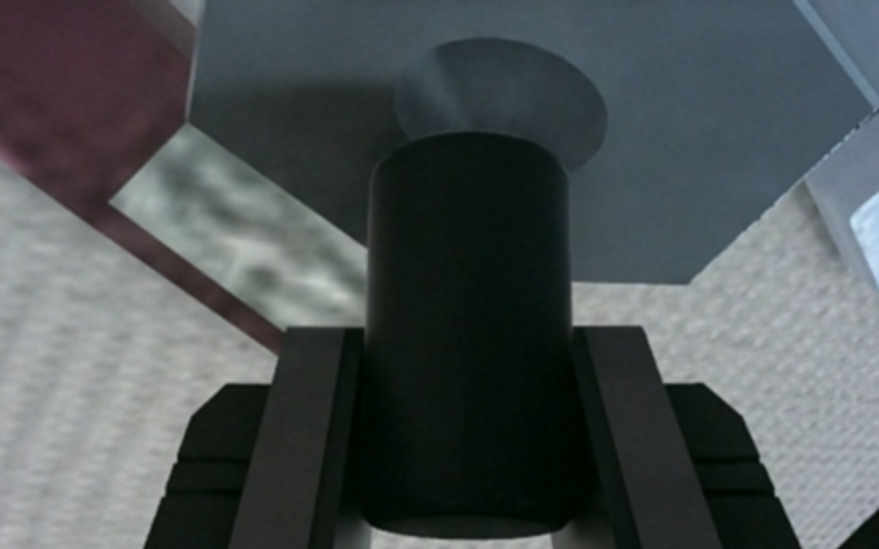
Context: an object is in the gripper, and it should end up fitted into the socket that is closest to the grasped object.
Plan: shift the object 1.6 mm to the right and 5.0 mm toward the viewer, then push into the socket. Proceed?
Not yet. Swing the object's rear end 10° to the left and 10° toward the viewer, pivoting on its leading end. Then make that move, and slide it straight in.
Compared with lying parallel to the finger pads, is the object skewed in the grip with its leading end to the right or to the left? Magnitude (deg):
right, 1°
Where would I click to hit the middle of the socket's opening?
(499, 116)
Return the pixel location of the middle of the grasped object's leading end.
(469, 171)
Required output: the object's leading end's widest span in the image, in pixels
198 px
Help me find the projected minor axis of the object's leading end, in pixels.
89 px
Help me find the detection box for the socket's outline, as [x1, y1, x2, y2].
[393, 38, 607, 183]
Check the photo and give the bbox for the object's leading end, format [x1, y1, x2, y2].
[371, 122, 569, 212]
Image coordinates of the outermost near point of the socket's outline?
(515, 40)
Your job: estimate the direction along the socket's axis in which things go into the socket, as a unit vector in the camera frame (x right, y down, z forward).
[0.18, -0.89, 0.42]
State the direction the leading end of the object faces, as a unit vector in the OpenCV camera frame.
[0.02, -0.97, 0.26]
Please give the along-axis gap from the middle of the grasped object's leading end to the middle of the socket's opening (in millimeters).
2.4 mm
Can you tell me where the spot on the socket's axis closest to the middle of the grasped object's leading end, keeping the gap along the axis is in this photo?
(494, 139)
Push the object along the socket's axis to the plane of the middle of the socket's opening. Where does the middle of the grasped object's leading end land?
(474, 149)
